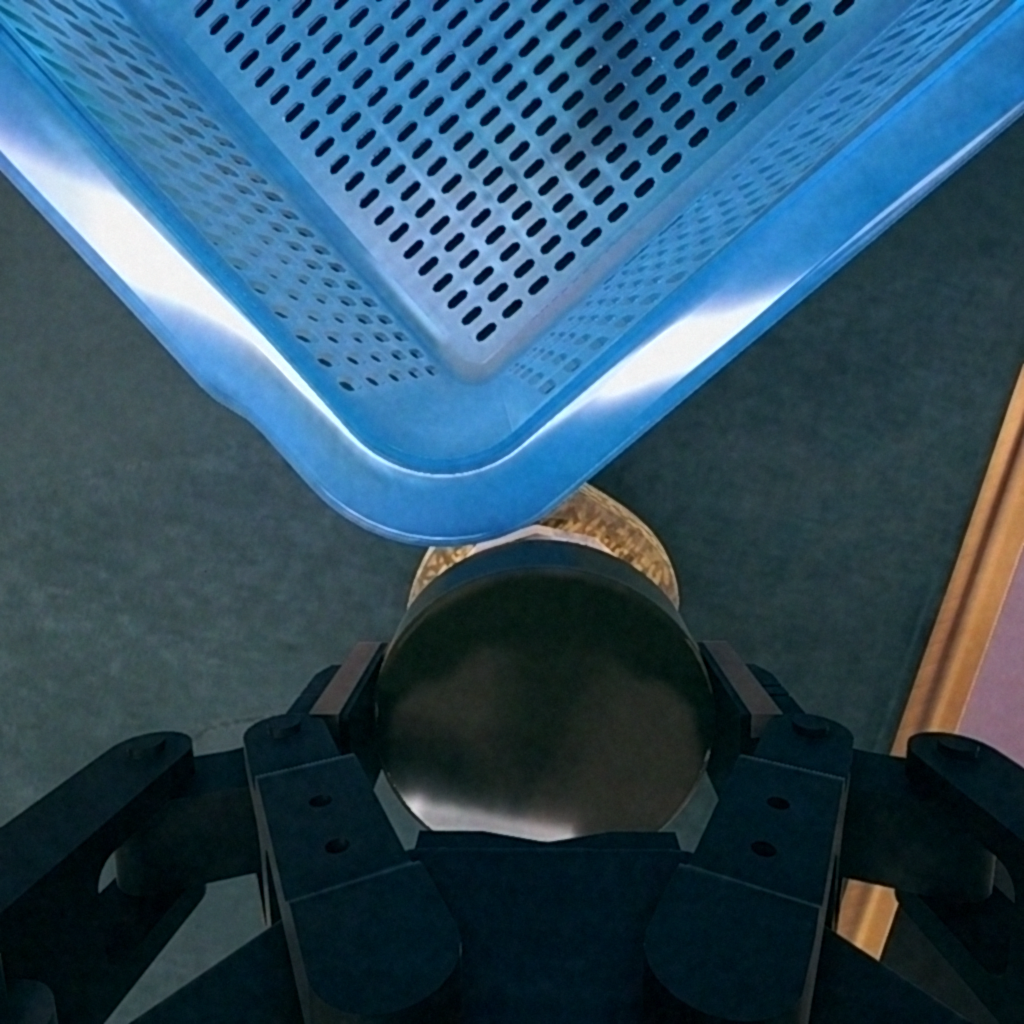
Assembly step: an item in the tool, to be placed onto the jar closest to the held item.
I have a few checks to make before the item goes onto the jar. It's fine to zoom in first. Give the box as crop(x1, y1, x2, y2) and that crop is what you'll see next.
crop(320, 480, 830, 990)
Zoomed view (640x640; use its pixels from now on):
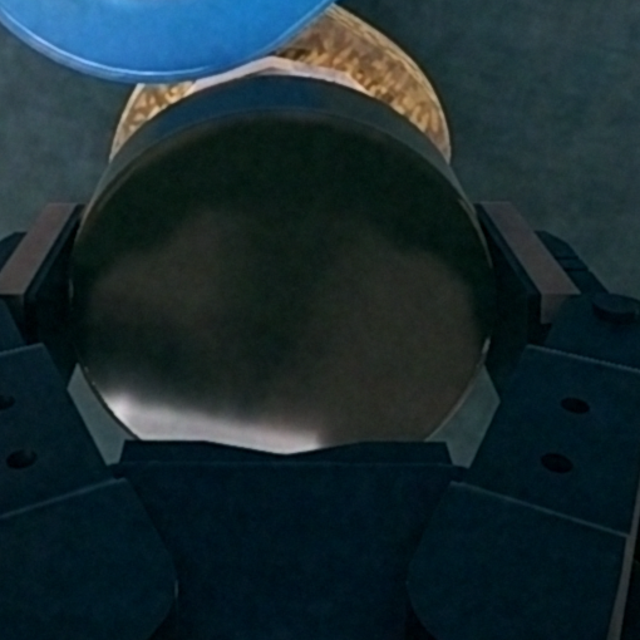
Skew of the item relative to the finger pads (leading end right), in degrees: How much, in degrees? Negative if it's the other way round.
0
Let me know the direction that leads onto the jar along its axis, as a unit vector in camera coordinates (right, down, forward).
[0.04, -0.12, 0.99]
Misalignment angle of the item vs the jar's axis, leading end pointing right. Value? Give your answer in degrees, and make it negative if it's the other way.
0
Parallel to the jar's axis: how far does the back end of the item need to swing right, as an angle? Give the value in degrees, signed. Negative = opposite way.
0
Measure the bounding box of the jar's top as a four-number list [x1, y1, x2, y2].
[126, 70, 433, 367]
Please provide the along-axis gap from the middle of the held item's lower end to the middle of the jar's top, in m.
0.016 m
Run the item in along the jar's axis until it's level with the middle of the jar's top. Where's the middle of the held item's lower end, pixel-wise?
(277, 223)
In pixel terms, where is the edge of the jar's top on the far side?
(281, 368)
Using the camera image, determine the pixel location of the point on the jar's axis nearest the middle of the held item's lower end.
(279, 252)
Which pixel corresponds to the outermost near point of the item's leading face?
(274, 72)
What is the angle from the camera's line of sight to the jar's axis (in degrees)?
18°
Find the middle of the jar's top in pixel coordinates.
(278, 221)
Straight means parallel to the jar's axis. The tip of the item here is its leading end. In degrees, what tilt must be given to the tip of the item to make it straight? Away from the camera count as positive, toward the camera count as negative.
+9°
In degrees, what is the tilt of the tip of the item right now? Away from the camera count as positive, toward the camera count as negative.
-9°
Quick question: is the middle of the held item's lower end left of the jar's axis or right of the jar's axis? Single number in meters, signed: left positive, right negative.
0.000
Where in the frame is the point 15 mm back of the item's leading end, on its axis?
(279, 305)
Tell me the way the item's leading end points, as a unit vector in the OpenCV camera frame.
[0.03, -0.28, 0.96]
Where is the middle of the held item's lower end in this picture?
(277, 254)
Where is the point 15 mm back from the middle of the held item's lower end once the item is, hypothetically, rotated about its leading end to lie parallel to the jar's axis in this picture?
(278, 290)
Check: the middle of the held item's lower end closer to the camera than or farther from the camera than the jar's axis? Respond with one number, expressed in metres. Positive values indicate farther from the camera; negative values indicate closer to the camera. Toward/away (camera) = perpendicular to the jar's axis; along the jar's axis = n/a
0.000
